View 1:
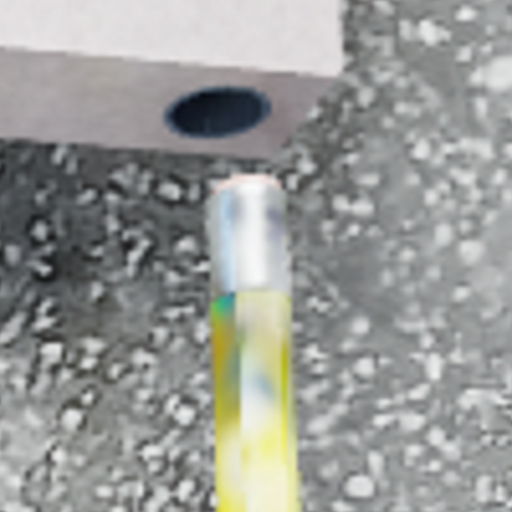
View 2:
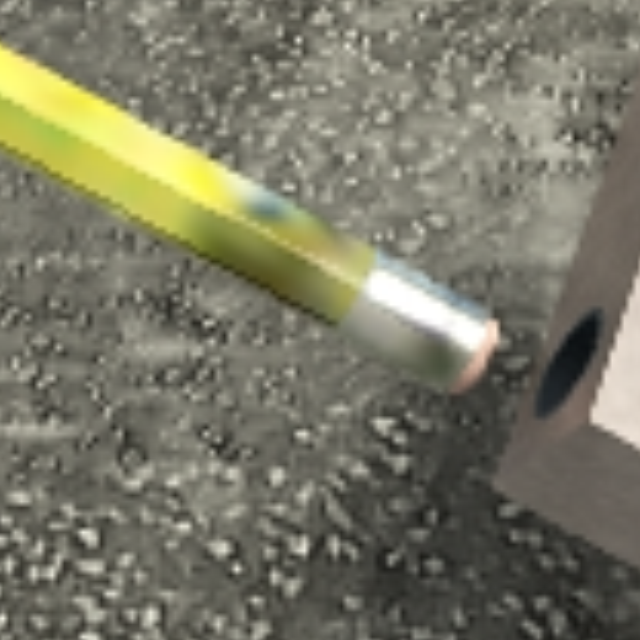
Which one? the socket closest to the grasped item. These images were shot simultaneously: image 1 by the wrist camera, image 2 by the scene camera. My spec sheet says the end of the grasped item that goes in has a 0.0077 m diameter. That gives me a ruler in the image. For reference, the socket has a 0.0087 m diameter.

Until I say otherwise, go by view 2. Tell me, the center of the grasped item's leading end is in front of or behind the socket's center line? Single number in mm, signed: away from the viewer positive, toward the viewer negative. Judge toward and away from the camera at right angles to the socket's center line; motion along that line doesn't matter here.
-1
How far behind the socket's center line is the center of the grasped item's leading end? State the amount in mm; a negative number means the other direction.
-1
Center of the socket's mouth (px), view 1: [217, 113]
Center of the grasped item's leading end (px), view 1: [242, 186]
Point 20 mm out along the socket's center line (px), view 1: [225, 319]
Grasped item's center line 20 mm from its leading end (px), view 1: [249, 392]
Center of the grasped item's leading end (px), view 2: [482, 356]
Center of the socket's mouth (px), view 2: [568, 363]
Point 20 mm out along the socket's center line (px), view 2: [348, 241]
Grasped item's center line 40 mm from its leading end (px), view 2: [33, 113]
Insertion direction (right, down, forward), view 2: [0.88, 0.48, 0.05]
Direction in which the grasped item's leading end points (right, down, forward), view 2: [0.88, 0.48, 0.04]
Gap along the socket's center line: 6 mm
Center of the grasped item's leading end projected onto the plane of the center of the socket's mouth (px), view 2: [553, 395]
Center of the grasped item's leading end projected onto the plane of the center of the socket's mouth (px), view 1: [240, 120]
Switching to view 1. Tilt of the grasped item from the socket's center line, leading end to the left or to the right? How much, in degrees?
Right, 0.4°
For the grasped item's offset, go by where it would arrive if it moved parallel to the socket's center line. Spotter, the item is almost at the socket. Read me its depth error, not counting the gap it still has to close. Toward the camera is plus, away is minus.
-2 mm
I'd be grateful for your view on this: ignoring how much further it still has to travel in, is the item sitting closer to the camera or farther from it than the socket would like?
farther
